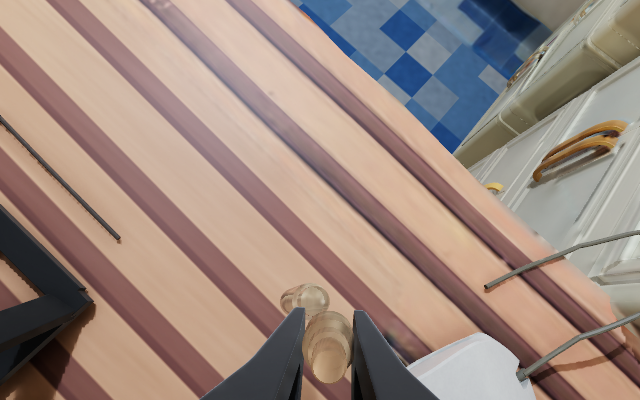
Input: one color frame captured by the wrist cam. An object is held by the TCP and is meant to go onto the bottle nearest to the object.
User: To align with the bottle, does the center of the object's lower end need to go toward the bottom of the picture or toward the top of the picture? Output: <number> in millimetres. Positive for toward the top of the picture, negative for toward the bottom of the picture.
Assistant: 9.7
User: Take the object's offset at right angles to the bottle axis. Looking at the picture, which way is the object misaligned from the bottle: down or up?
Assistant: Down
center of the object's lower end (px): x=329, y=335
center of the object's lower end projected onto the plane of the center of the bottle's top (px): x=315, y=330
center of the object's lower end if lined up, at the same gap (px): x=328, y=300
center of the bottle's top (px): x=315, y=301
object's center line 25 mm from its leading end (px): x=328, y=361
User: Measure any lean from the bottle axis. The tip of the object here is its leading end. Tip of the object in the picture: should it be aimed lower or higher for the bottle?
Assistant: lower
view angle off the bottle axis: 9°
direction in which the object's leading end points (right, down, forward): [0.03, 0.11, 0.99]
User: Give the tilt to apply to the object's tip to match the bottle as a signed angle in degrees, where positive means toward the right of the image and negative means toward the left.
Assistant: -11°
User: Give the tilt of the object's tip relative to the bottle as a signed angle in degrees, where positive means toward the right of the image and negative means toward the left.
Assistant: +11°
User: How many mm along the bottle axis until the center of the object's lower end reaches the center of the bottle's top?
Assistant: Hard to tell from nearly end-on: probably 21 to 37 mm. A look from the side would help.
